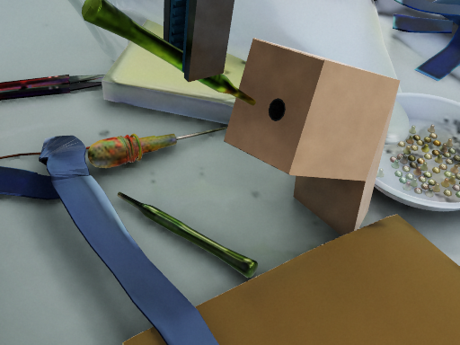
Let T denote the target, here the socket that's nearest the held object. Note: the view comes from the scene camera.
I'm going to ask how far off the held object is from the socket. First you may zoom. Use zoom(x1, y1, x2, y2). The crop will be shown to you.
zoom(210, 30, 330, 150)
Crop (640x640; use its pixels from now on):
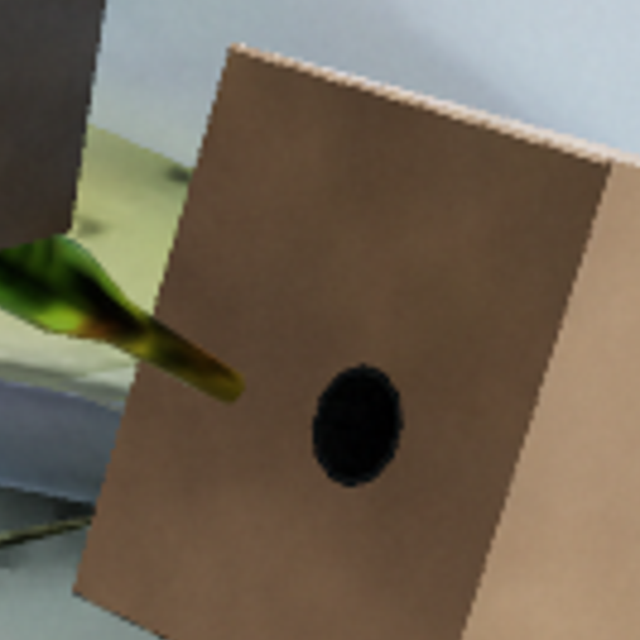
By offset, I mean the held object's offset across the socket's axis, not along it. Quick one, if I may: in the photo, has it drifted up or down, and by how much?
Up, 1 mm
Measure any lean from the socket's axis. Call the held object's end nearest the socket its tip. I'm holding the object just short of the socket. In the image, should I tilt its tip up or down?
Up
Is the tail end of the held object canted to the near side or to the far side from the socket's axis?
near side
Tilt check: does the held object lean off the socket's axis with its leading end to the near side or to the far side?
far side
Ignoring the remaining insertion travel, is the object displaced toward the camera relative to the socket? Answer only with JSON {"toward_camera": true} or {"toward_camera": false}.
{"toward_camera": false}
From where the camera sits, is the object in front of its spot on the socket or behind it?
behind
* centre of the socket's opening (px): [356, 425]
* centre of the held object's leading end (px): [229, 387]
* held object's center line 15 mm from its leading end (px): [129, 329]
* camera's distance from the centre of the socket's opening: 31.3 cm
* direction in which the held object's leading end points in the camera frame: [0.59, 0.25, 0.77]
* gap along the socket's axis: 14 mm
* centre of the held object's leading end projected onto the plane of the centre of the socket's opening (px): [340, 407]
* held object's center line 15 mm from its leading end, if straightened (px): [104, 365]
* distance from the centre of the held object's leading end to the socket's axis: 3 mm
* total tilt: 15°
